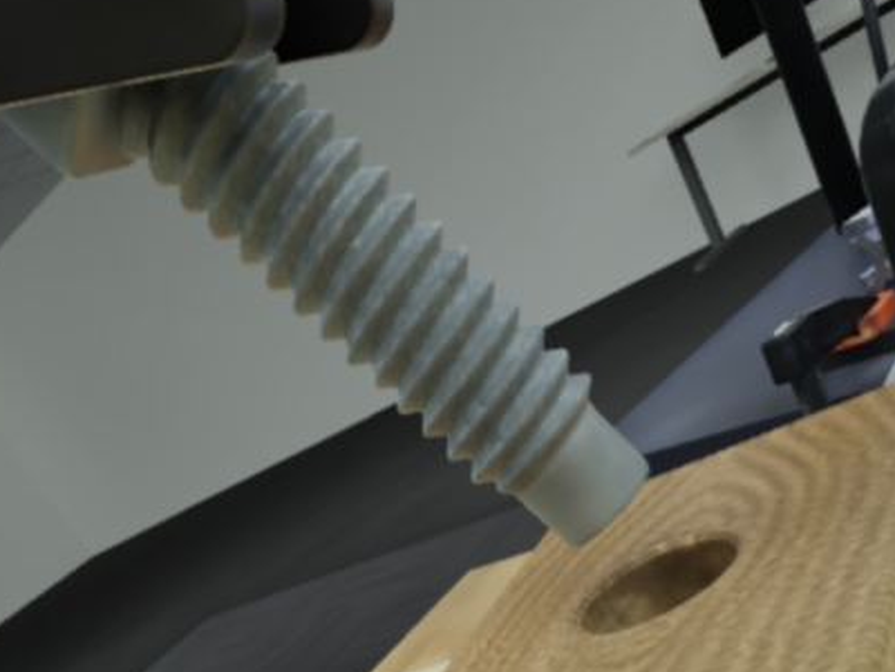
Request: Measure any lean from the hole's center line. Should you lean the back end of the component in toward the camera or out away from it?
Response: toward
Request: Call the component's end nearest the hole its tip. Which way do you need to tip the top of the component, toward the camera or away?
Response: toward
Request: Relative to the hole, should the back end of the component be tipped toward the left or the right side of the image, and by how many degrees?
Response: Toward the right side, 18 degrees
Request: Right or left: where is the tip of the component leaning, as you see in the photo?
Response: right
